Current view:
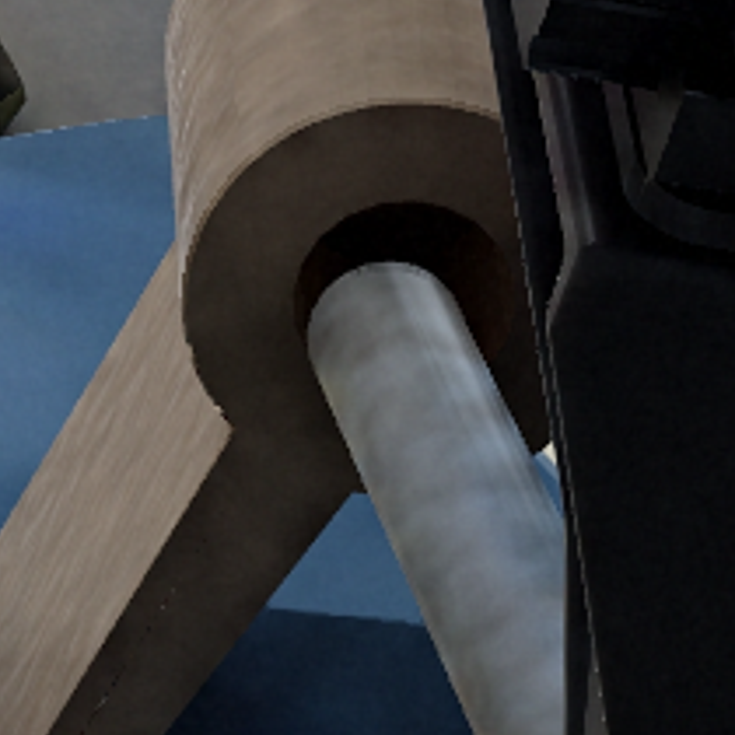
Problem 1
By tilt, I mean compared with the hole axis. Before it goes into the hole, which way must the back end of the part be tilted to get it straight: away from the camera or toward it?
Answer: The back end must be tilted 5° away from the camera.
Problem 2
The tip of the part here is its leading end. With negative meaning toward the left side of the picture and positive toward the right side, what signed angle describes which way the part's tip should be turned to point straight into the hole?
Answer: +7°
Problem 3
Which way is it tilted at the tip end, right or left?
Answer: left
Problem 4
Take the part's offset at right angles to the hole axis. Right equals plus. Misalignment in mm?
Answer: -2 mm
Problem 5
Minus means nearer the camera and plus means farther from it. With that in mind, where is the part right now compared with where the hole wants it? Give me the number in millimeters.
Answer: +2 mm
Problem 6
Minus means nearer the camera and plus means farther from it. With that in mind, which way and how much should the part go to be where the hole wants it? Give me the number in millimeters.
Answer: -2 mm
